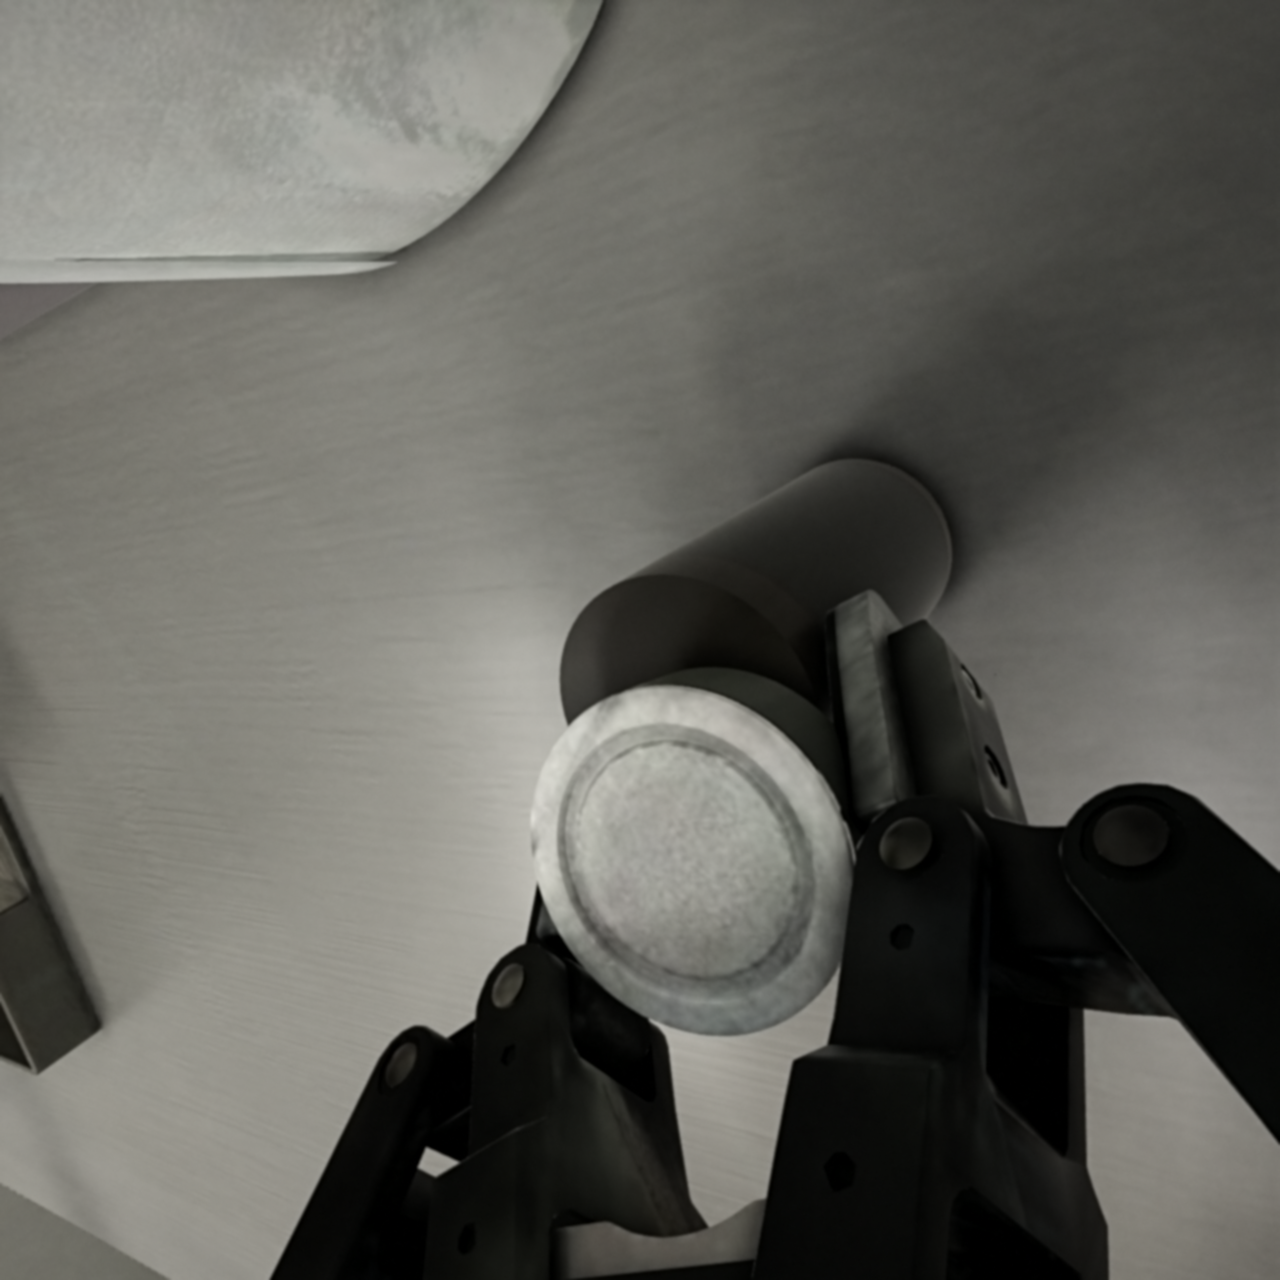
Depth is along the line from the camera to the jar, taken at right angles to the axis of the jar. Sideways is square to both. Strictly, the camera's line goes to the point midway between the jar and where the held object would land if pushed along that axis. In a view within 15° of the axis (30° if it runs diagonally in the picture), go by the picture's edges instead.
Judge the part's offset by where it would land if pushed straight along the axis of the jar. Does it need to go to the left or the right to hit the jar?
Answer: left
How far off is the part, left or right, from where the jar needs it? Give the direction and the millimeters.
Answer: 14.0 mm right
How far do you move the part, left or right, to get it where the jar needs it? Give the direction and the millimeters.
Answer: 14.0 mm left
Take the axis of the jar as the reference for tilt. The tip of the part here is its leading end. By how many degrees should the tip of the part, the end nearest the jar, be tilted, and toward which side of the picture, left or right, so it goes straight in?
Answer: 8° to the left
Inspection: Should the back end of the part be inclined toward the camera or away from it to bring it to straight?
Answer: The back end should be inclined 10° away from the camera.
